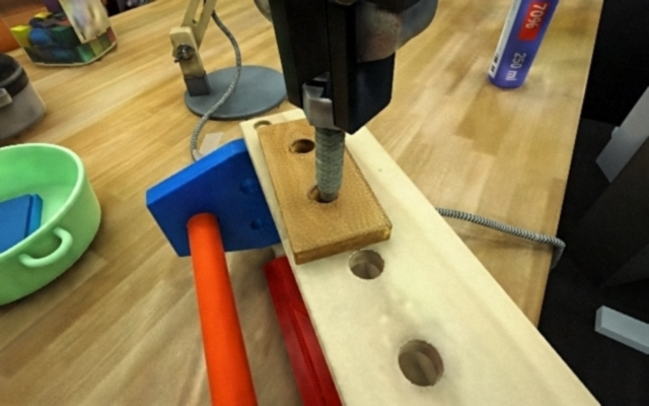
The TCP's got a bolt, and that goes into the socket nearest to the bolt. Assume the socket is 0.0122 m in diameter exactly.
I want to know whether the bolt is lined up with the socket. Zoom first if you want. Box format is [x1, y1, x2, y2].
[240, 100, 380, 240]
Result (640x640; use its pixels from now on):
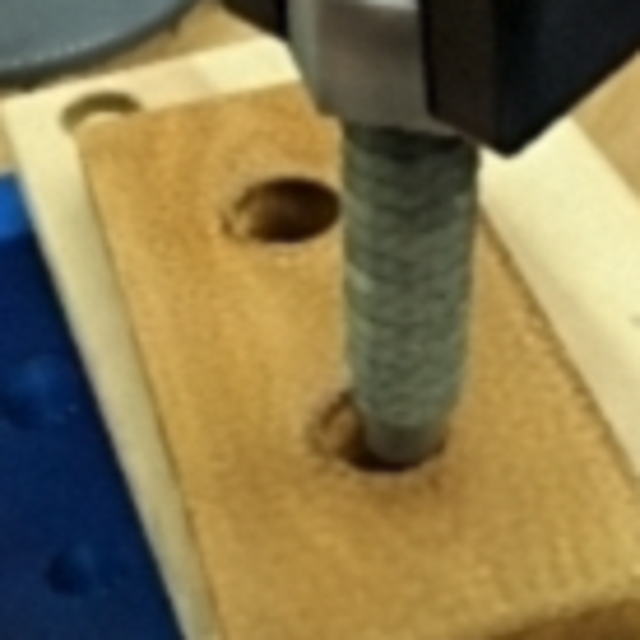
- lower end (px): [403, 436]
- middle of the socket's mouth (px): [385, 424]
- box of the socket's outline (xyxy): [323, 382, 447, 470]
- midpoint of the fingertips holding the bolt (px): [450, 14]
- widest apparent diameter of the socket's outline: 125 px
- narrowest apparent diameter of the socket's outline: 89 px
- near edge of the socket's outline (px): [387, 471]
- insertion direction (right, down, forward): [0.03, 0.68, 0.73]
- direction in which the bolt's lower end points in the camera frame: [-0.01, 0.66, 0.75]
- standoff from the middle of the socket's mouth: 2.6 mm
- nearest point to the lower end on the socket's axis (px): [384, 405]
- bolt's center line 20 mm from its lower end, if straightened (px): [397, 270]
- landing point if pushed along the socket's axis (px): [404, 456]
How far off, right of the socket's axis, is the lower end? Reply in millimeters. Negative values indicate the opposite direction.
1.7
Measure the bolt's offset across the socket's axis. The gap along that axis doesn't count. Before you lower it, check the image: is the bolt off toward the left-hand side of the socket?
No
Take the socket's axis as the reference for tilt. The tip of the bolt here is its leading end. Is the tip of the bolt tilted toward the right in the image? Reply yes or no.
no
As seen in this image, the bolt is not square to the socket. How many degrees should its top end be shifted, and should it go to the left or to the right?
2 degrees, to the left
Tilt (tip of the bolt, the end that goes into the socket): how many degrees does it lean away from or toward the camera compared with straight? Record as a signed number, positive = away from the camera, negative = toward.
2°
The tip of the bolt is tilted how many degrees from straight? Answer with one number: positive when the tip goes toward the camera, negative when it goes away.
-2°
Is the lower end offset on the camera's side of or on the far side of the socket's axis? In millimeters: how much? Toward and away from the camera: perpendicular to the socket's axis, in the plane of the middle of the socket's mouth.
4.3 mm to the camera's side
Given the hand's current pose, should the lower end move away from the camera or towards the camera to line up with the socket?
away
